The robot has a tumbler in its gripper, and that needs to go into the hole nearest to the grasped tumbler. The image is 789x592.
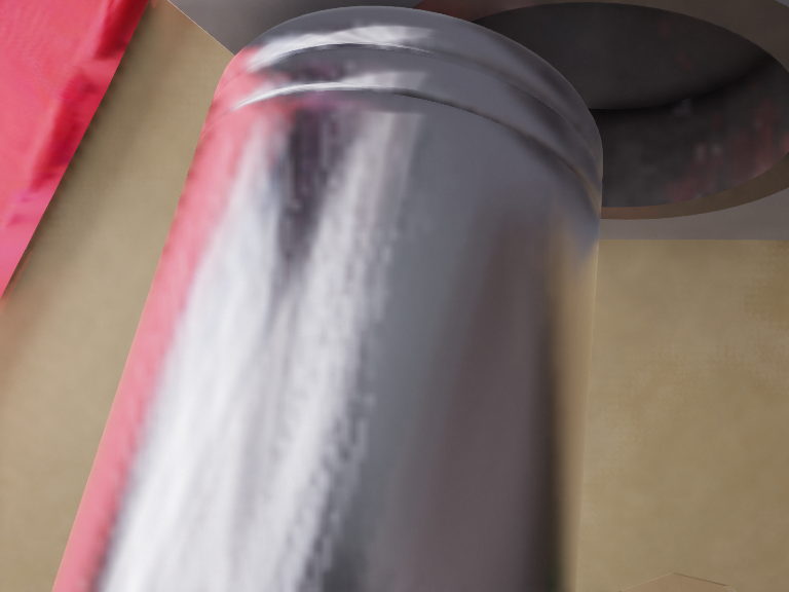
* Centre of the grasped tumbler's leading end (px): x=408, y=142
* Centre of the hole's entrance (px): x=583, y=130
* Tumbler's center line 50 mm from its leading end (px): x=351, y=438
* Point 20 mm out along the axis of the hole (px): x=567, y=236
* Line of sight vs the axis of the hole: 61.0°
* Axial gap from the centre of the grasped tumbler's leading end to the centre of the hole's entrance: 10.9 mm
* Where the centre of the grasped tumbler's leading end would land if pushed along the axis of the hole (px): x=420, y=85
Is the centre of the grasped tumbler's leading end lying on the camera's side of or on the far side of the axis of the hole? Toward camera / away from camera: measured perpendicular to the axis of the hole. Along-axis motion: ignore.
Camera's side
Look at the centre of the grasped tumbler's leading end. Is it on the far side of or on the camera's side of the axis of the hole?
Camera's side
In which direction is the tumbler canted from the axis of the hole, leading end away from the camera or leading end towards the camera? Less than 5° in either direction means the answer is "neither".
Away
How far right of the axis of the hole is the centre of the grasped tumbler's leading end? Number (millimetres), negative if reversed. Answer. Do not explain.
-29.2
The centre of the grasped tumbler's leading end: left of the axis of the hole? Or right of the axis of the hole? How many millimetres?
Left, 29.2 mm
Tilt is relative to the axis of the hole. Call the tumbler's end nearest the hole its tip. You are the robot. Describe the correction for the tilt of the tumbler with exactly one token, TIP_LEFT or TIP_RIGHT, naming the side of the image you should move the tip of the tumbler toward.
TIP_RIGHT
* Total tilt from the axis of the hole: 8.0°
